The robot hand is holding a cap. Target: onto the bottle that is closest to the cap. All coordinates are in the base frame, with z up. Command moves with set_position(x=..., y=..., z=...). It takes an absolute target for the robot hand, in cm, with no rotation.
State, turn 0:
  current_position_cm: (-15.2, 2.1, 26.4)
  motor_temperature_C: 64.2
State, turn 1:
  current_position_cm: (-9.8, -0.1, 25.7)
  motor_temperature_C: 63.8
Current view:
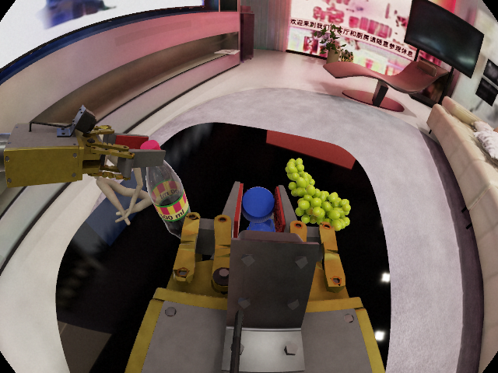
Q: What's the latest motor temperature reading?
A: 63.8 C
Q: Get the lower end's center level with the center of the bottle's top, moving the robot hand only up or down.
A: set_position(x=-9.8, y=-0.1, z=23.9)
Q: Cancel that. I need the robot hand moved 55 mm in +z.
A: set_position(x=-9.8, y=-0.1, z=31.2)
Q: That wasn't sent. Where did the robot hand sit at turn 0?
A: (-15.2, 2.1, 26.4)
